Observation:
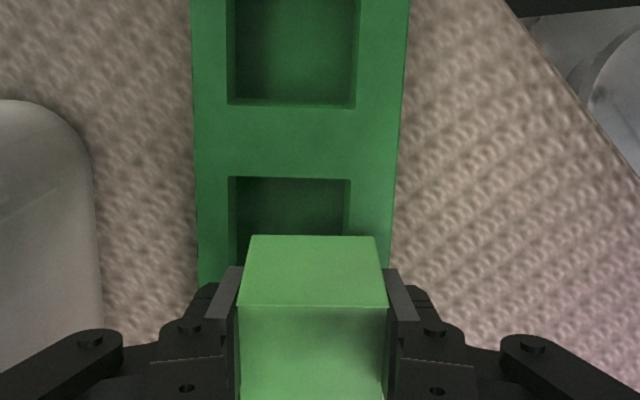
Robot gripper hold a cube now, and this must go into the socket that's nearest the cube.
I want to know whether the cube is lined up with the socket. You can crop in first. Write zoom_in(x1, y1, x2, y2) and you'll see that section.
zoom_in(160, 110, 450, 400)
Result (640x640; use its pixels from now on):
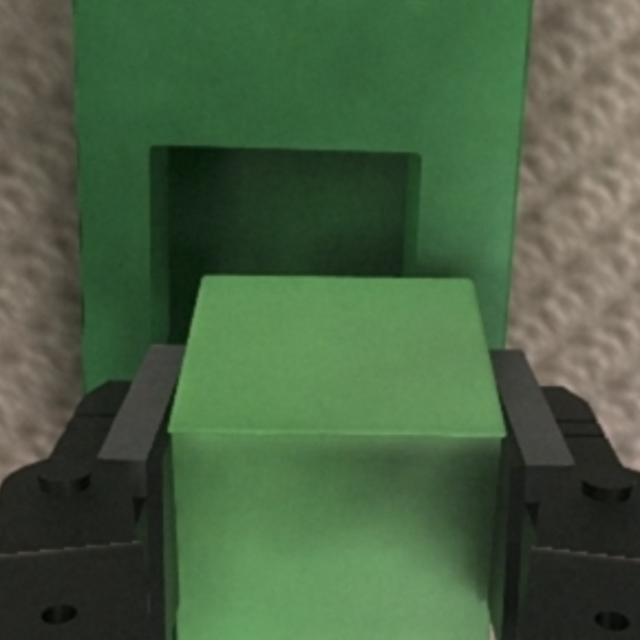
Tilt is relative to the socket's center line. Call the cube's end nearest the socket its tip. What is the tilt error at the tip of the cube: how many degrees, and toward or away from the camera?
7° toward the camera
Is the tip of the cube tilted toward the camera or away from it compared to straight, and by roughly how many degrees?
Toward the camera, 7°
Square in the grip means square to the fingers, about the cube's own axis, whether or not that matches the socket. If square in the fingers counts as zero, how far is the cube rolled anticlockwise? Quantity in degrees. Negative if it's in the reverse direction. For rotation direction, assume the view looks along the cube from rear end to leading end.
0
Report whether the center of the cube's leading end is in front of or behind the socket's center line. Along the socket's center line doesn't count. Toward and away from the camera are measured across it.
Behind
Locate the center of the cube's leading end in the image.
x=335, y=389
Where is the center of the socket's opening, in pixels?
x=283, y=277
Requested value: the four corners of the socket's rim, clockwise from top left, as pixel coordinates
x=148, y=144, x=422, y=152, x=408, y=400, x=151, y=394
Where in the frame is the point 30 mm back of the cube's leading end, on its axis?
x=335, y=533
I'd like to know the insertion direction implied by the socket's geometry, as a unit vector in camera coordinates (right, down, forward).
[-0.03, -0.28, 0.96]
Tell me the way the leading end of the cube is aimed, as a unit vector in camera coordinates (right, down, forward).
[-0.01, -0.41, 0.91]
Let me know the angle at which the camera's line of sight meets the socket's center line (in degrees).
20 degrees
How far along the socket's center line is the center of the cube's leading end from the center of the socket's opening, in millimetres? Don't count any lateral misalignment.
9 mm
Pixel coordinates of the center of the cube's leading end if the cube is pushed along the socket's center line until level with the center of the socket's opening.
x=334, y=362
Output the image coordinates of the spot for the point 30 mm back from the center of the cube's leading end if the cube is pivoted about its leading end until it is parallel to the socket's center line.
x=339, y=504
